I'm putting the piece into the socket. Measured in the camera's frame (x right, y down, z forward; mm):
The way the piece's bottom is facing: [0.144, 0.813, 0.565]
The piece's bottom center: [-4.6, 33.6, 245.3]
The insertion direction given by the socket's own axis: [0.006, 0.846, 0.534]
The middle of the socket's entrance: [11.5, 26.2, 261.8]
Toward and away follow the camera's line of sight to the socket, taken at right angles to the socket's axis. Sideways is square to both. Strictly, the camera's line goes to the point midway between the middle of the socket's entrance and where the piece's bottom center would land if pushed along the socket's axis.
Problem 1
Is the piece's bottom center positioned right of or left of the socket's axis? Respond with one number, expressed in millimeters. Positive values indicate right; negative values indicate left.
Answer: -15.9

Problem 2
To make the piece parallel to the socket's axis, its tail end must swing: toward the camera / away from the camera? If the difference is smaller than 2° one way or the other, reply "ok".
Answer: away

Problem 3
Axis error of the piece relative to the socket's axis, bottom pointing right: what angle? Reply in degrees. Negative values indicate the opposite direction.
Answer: 7.9

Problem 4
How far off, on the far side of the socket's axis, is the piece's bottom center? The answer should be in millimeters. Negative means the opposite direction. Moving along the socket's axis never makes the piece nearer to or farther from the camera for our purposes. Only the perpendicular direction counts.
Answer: -18.1
